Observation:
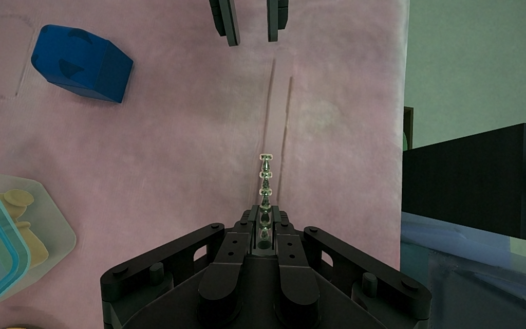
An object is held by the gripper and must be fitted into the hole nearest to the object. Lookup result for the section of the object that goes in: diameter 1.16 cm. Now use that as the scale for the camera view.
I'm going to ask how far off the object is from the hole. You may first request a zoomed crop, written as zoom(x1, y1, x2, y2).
zoom(210, 170, 310, 270)
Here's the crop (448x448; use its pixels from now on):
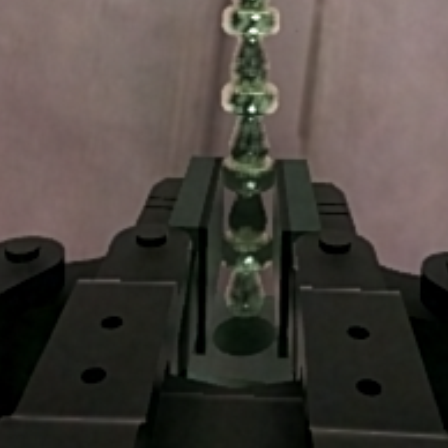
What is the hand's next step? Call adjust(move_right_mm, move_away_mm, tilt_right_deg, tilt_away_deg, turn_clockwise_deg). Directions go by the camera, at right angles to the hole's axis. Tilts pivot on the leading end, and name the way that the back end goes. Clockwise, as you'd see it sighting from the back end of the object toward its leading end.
adjust(-0.5, -5.0, -5, -3, 0)
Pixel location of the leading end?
[244, 310]
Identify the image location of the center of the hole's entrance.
[244, 334]
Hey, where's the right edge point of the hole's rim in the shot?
[275, 331]
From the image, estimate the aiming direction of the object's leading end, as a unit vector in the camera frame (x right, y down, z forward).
[-0.02, 0.99, 0.10]
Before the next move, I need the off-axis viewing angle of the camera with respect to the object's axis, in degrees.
59
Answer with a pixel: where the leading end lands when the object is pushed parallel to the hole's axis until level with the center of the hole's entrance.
[245, 319]
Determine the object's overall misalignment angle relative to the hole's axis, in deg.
6
